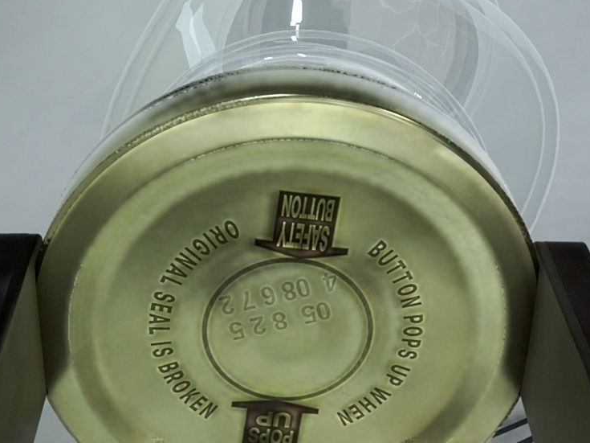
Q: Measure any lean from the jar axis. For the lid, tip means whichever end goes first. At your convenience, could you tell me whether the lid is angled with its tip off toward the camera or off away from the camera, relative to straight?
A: Toward
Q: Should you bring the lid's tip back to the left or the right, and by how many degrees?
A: The right, 9°
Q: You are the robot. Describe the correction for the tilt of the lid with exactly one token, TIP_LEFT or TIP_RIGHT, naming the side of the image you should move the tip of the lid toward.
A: TIP_RIGHT
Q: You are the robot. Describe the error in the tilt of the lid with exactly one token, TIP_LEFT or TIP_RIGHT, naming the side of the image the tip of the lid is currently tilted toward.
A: TIP_LEFT
